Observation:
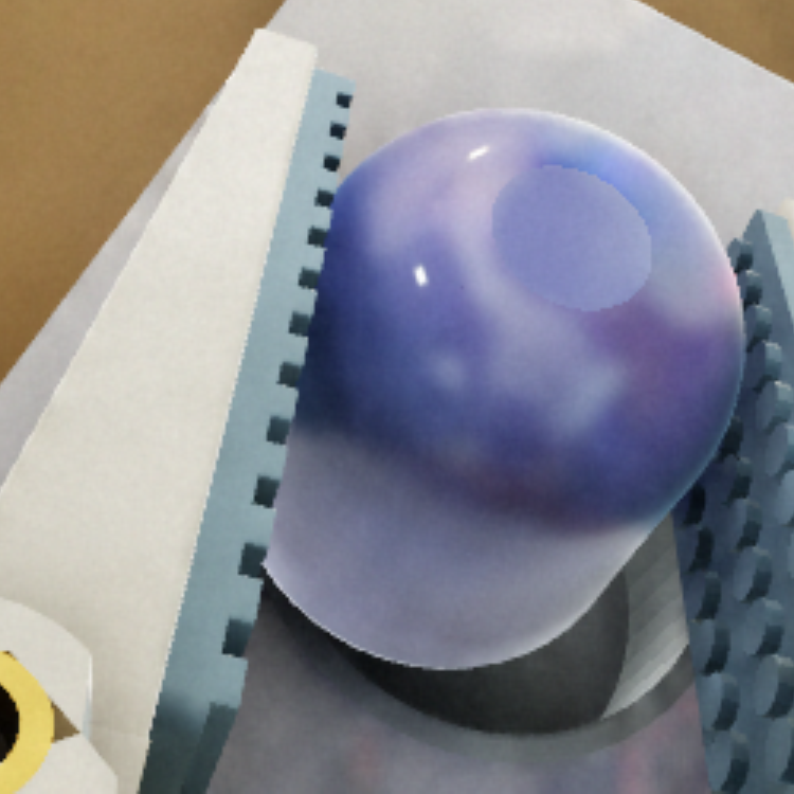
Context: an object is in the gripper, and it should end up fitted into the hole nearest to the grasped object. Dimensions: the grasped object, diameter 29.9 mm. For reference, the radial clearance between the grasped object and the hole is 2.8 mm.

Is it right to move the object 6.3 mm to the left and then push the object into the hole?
No. That move goes the wrong way. Shift the object 6.3 mm to the right. Then slide it straight in.

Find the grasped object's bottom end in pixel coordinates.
[427, 475]

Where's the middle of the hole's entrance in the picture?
[499, 493]

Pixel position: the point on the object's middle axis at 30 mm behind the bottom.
[559, 257]

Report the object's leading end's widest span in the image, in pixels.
401 px

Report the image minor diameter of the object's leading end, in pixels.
355 px

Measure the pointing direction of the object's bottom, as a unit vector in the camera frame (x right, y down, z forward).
[-0.30, 0.61, 0.74]

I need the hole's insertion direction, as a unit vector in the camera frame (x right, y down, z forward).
[-0.31, 0.60, 0.74]

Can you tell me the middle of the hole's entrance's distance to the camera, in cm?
12.1 cm

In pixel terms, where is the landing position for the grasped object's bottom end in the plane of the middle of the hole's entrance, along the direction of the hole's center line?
[419, 486]
